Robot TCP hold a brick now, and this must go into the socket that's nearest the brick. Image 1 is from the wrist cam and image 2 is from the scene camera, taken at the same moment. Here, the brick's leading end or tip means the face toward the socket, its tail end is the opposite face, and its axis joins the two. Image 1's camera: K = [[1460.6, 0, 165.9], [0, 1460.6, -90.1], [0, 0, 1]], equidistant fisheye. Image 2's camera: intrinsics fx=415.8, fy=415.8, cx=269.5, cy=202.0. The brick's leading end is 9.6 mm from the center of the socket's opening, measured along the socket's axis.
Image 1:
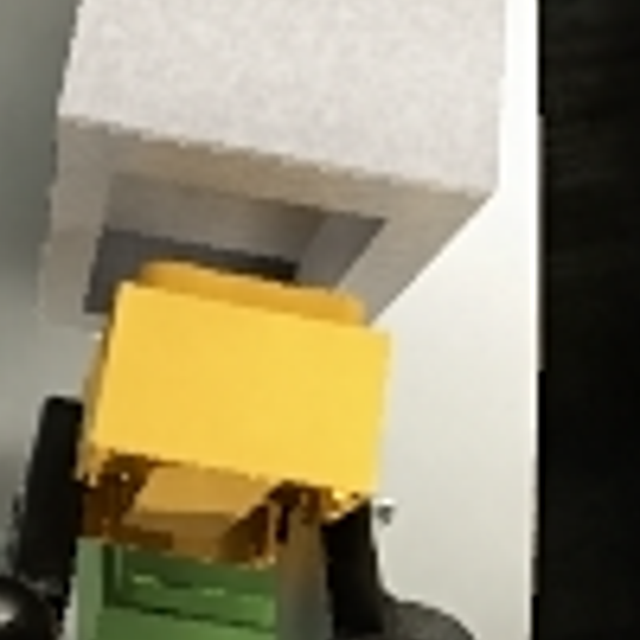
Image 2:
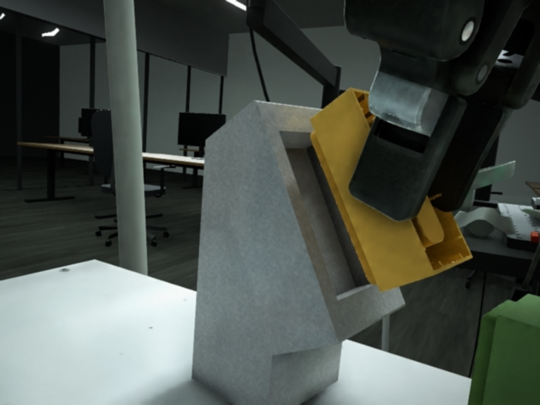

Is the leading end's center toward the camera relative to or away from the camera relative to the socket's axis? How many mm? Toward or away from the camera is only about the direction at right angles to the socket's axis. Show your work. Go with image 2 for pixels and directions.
Image 2: leading end at (358, 203), socket at (333, 207)
Image 1: leading end at (216, 346), socket at (214, 273)
Let g be the gap along the axis, d the offset away from image 2's camera, and s the offset downward in image 2
s ≈ 2.2 mm
In image 2 it looks 8.9 mm out along the axis: 0.82 g + 0.57 d = 8.9
In image 1 it looks 1.8 mm across the axis (right is positive): 1.0 d + 0.05 s = 1.8
Solving: g = 9.7 mm, d = 1.7 mm
=> 1.7 mm away
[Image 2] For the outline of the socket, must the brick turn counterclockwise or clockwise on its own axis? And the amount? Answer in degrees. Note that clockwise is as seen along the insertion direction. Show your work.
Across its leading end, its midline runs from (329, 134) to (389, 279)
Matched to the socket, that would run from (328, 134) to (390, 278)
So it's rolled about 1° clockwise
=> 1° counterclockwise
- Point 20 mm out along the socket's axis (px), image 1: (191, 416)
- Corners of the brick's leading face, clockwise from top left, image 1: (146, 254), (369, 297), (269, 414), (98, 382)
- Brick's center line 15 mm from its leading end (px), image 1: (199, 453)
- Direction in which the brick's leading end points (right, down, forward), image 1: [0.16, -0.81, 0.56]
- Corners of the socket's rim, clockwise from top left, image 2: (278, 130), (329, 133), (384, 280), (337, 300)
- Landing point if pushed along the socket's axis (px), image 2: (338, 212)
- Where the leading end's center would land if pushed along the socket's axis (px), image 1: (226, 279)
